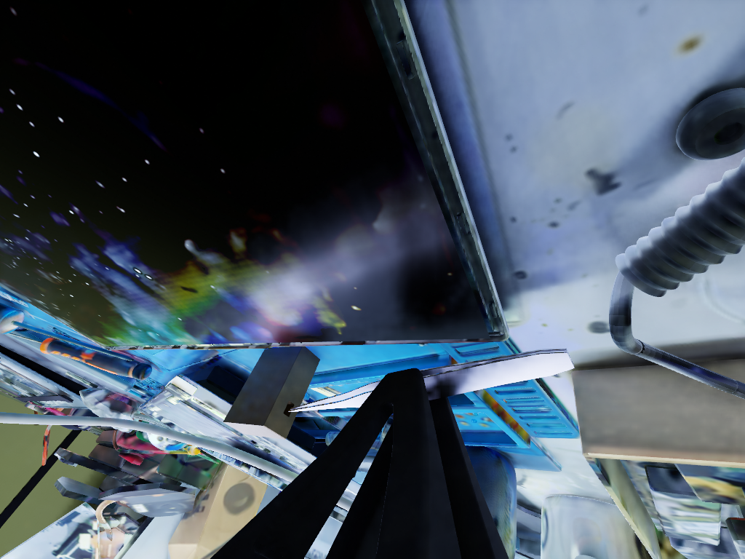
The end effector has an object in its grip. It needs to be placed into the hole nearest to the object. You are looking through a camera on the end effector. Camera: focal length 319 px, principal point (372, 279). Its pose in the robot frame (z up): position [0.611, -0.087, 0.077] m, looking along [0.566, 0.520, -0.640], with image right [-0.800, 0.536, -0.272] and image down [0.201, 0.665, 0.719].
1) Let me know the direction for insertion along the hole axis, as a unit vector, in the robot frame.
[1.00, 0.00, 0.00]
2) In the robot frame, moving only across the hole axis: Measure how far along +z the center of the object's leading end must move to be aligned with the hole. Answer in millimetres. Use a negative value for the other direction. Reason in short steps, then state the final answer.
Move down in the image ≈ -0.5 mm, along [0.00, 0.39, 0.92]
Move farther from the camera ≈ 2.2 mm, along [0.00, 0.92, -0.39]
z: -0.5 × 0.92 + 2.2 × -0.39 = -1.3 mm
=> -1.3
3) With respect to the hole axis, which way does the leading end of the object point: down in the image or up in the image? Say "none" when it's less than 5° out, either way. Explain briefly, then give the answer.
Leading end at (290, 410)
50 mm back along its center line: (369, 395)
If it were straight, that would be at (373, 413)
The difference has a component of 18.4 px up in the image
At about 2.72 px/mm, that's 18.4 / 2.72 = 6.8 mm
Its back end leans asin(6.8 / 50) = 8° that way, so its leading end points down in the image
=> Down
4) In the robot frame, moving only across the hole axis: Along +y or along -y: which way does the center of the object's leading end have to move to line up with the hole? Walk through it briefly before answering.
Move down in the image ≈ -0.5 mm, along [0.00, 0.39, 0.92]
Move farther from the camera ≈ 2.2 mm, along [0.00, 0.92, -0.39]
y: -0.5 × 0.39 + 2.2 × 0.92 = 1.8 mm
=> +y
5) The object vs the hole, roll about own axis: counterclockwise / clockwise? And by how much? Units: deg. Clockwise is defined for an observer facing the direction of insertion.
Hard to tell from this view: probably between 32° clockwise and 1° counterclockwise. A closer look or another angle would help.
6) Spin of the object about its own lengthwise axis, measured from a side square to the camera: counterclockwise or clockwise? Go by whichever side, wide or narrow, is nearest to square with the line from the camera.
Counterclockwise
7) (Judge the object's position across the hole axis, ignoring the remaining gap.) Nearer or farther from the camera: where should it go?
farther
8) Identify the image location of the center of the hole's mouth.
(288, 408)
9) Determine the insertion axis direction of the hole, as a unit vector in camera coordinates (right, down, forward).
[-0.80, 0.20, 0.57]
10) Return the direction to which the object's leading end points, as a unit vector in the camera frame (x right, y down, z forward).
[-0.77, 0.34, 0.54]
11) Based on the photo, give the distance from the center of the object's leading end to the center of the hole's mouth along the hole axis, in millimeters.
3.6 mm
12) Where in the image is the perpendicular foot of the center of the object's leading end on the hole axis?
(293, 409)
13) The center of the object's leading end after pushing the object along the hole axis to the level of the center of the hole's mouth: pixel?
(285, 409)
